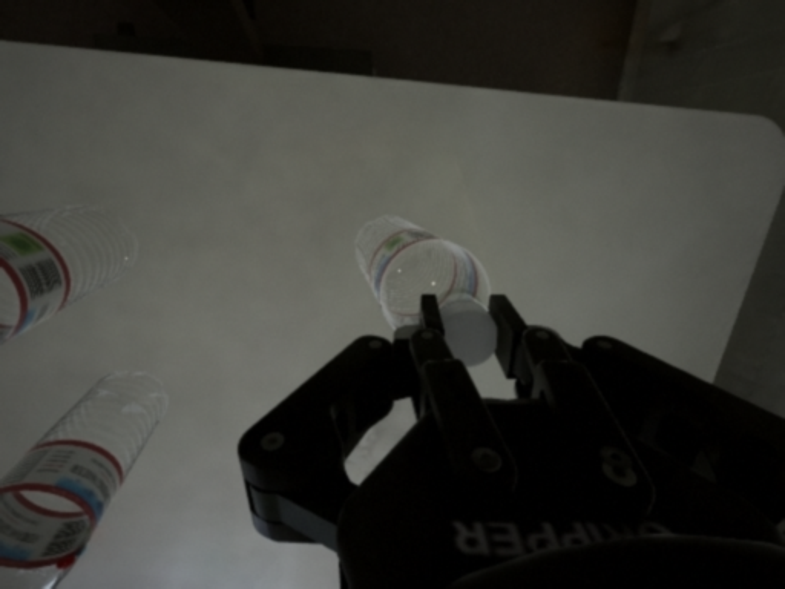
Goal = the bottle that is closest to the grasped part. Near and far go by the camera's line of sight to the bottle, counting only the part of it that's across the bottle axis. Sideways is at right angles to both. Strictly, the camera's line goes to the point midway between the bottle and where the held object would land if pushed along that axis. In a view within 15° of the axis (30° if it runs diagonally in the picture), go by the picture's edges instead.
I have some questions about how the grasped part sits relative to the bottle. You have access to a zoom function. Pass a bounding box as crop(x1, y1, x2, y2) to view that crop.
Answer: crop(370, 250, 530, 410)
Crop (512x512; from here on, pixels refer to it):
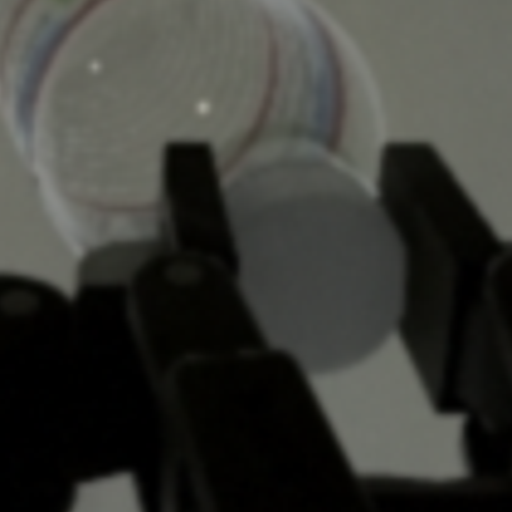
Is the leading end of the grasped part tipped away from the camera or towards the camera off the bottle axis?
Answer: Away
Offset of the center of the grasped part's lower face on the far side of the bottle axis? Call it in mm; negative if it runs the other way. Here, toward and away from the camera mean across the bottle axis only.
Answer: -1.4
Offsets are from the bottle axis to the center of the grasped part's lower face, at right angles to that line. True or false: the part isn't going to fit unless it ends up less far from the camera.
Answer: False
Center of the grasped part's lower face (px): x=292, y=248
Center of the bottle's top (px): x=278, y=212
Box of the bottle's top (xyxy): [189, 123, 365, 297]
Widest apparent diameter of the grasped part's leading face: 193 px
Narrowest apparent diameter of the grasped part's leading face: 176 px
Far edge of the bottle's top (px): x=334, y=268
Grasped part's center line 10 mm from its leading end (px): x=305, y=276
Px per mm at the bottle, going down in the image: 6.4
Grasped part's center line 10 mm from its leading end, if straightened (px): x=320, y=277
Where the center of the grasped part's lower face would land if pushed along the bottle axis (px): x=261, y=218
